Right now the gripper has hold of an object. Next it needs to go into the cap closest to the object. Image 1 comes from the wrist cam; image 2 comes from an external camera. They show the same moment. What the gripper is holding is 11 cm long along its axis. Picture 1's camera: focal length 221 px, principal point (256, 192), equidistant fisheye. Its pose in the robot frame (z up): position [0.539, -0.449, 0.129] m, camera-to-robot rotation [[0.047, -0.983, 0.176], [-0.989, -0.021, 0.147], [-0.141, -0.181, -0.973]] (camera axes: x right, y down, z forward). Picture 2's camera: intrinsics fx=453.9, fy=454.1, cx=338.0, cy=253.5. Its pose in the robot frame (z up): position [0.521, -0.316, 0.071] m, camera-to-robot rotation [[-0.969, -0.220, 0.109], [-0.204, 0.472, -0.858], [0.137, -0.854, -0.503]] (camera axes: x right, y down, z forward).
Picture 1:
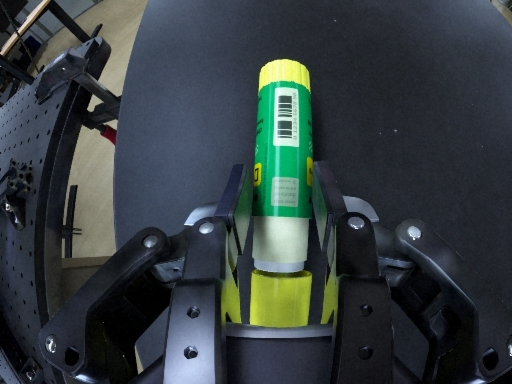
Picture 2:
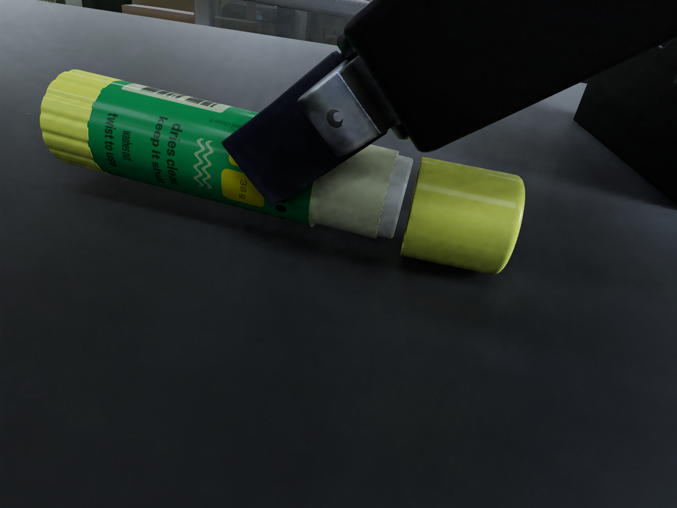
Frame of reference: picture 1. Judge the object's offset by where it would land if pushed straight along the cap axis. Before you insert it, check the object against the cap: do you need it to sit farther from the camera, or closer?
Farther
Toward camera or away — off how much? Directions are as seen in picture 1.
2 mm toward the camera.
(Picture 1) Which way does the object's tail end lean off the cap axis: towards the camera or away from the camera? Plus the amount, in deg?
3 deg towards
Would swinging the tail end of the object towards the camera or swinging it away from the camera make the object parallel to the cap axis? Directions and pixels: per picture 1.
Away
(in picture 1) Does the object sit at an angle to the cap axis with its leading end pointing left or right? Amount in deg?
1 deg left
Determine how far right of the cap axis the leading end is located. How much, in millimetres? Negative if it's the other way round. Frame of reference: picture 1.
-2
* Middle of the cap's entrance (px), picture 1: (281, 272)
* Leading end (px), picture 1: (278, 267)
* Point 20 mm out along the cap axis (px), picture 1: (283, 233)
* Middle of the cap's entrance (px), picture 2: (410, 206)
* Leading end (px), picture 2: (403, 199)
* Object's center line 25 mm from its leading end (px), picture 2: (323, 179)
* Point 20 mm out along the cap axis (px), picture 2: (347, 193)
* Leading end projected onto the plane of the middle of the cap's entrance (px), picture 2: (412, 201)
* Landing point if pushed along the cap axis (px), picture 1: (278, 273)
